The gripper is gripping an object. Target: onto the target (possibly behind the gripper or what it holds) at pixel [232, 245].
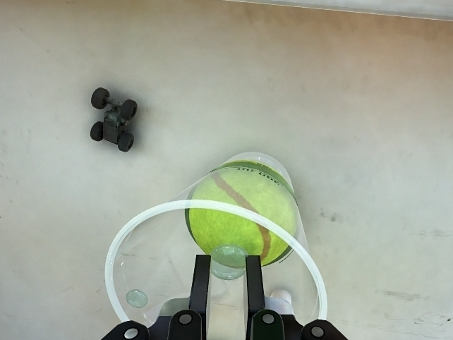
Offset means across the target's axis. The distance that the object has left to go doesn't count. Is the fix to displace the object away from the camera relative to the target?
No

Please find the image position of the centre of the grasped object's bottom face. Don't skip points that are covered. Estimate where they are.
[228, 258]

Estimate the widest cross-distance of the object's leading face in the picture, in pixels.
40 px

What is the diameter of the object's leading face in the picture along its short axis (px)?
32 px

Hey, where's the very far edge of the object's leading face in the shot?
[223, 273]

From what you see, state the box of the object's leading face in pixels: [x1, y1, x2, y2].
[208, 241, 248, 274]

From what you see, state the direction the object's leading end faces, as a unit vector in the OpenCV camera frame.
[-0.08, -0.42, 0.90]

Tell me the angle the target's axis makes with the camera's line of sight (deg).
37.9°

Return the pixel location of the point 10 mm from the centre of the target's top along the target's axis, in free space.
[228, 257]

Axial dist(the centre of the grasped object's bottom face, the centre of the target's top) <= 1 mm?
no

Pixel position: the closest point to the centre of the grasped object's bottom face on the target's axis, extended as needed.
[229, 254]

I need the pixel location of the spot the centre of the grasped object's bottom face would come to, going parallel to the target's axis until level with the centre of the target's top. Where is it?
[232, 248]
